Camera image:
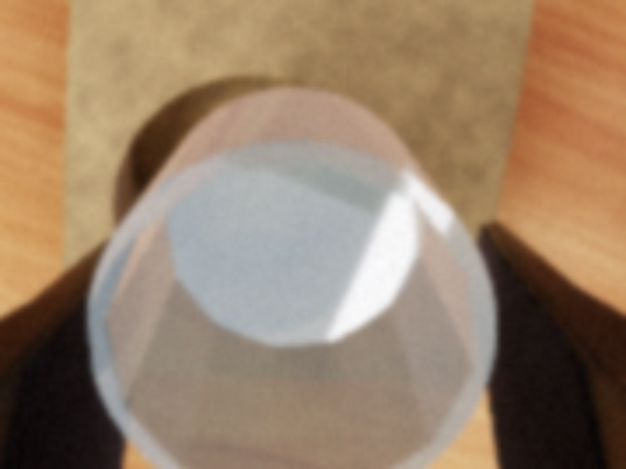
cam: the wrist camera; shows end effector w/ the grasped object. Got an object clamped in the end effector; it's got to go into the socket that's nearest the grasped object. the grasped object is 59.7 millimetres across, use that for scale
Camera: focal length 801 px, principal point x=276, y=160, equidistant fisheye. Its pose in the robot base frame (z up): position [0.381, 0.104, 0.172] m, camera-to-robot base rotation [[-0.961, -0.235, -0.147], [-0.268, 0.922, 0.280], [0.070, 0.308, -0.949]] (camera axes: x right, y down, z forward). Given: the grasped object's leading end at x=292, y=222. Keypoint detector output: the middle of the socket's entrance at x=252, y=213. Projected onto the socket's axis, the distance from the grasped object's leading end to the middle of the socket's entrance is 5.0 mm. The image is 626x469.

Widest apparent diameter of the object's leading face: 268 px
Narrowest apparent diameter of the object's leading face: 256 px
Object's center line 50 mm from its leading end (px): x=291, y=306
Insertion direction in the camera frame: [-0.07, -0.31, 0.95]
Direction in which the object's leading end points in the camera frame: [0.02, -0.20, 0.98]
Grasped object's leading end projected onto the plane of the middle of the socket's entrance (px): x=290, y=213
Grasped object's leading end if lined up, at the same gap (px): x=253, y=221
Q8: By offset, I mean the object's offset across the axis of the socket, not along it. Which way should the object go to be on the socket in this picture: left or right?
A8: left
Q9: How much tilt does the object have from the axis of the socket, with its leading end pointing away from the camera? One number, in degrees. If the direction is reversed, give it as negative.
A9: +7
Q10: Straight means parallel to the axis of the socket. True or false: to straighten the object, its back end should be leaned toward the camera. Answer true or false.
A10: false
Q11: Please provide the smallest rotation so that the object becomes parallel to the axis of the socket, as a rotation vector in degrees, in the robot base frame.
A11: [-5, -7, 0]
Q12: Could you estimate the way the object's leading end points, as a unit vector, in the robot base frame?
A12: [-0.12, 0.09, -0.99]
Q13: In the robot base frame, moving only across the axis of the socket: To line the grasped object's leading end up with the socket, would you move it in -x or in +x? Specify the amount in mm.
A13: +x, 8 mm
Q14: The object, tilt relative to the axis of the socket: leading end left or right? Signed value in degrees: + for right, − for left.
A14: +4
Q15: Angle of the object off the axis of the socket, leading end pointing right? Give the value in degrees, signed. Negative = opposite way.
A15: +4
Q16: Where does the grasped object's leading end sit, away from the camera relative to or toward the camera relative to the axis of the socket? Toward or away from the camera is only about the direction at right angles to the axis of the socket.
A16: Away
